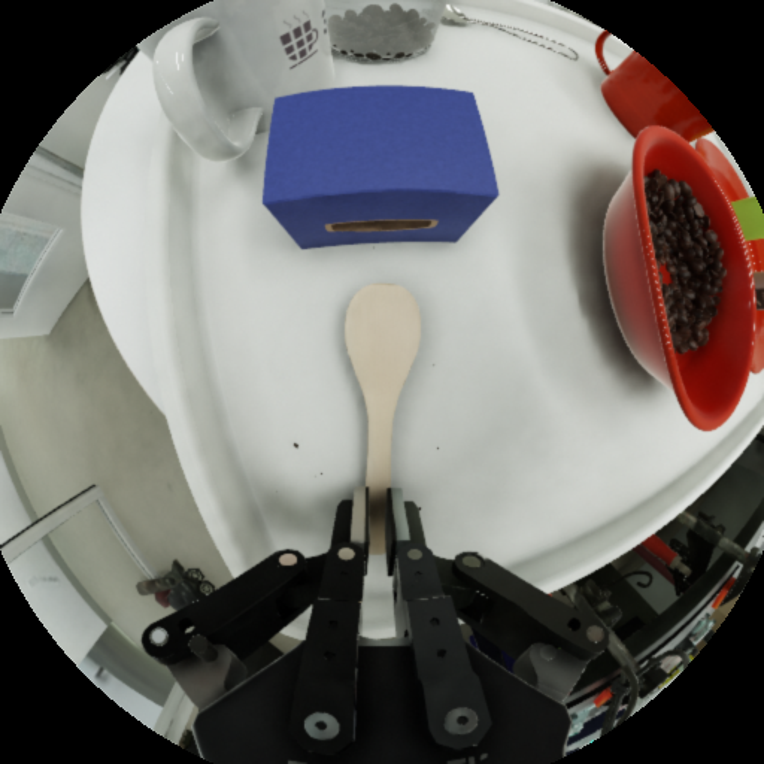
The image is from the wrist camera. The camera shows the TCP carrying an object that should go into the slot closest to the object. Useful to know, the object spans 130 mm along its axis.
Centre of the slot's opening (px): [381, 225]
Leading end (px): [384, 283]
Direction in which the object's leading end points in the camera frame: [0.03, -0.98, -0.18]
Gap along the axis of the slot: 20 mm
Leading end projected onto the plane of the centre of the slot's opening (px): [381, 236]
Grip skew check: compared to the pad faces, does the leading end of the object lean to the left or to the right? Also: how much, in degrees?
Left, 1°
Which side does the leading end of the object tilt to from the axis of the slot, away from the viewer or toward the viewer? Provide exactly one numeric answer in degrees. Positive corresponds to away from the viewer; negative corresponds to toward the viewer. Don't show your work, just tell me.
-2
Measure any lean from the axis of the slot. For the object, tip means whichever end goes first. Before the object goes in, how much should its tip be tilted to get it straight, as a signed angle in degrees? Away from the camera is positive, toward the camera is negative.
+2°
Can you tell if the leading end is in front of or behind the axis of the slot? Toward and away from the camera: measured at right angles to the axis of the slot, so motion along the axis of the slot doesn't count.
Behind
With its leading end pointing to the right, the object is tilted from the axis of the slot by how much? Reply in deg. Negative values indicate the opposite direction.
5
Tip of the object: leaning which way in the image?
Right
